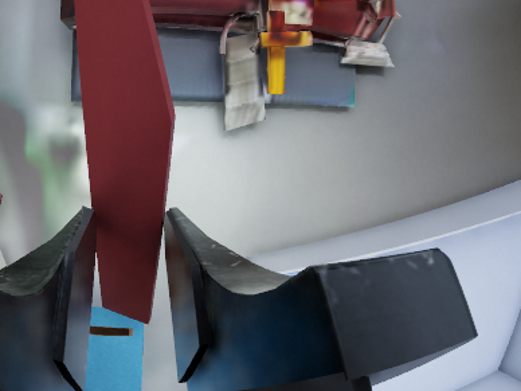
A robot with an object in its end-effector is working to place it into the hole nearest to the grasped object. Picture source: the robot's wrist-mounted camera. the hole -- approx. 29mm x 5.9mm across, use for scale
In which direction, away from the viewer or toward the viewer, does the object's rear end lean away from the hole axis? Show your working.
If it were straight, the object would be seen about 33° from end-on
It's seen about 26° from end-on
Its rear end leans 33 - 26 = 7° toward the viewer, so its leading end points away from the viewer
=> toward
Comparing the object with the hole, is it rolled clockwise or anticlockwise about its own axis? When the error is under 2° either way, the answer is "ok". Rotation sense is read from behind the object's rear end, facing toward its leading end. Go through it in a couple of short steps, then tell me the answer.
Across its leading end, its midline runs from [103, 304] to [149, 321]
Matched to the hole, that would run from [101, 311] to [151, 314]
So it's rolled about 20° clockwise
=> clockwise
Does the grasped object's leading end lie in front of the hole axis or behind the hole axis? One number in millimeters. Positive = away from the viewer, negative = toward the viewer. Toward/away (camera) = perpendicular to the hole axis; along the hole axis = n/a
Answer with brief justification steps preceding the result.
Leading end at [126, 313], hole at [105, 331]
Gap along the axis ≈ 27.7 mm
Pushed straight in, it lands at [126, 337]
Its miss has a component of 6.8 px toward the viewer
Scale that way ≈ 1.39 px/mm
Offset = 6.8 / 1.39 = 4.9 mm
=> -4.9
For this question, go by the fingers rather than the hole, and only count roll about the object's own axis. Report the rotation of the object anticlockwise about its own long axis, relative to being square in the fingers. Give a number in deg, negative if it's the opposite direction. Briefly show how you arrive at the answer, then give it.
Across its leading end, its midline runs from [103, 304] to [149, 321]
Square in the fingers, that would run from [101, 313] to [151, 312]
So it's rolled about 24° clockwise
=> -24
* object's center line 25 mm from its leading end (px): [126, 291]
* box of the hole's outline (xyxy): [81, 325, 129, 335]
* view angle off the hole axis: 30°
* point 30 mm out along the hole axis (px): [103, 304]
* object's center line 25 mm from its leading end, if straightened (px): [126, 286]
